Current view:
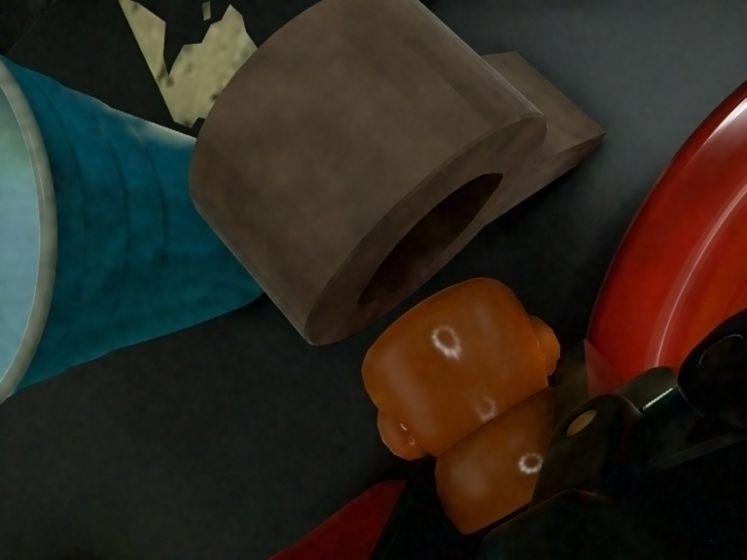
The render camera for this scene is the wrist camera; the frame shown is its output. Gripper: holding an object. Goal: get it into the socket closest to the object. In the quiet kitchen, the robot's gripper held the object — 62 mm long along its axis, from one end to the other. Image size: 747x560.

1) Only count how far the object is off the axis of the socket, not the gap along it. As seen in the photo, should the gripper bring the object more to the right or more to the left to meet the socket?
It should bring it more to the right.
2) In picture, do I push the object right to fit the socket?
Yes
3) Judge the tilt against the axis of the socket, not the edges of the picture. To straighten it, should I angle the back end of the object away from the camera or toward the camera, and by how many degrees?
Away from the camera, 8 degrees
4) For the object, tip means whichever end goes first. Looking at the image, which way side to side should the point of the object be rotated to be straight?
Left
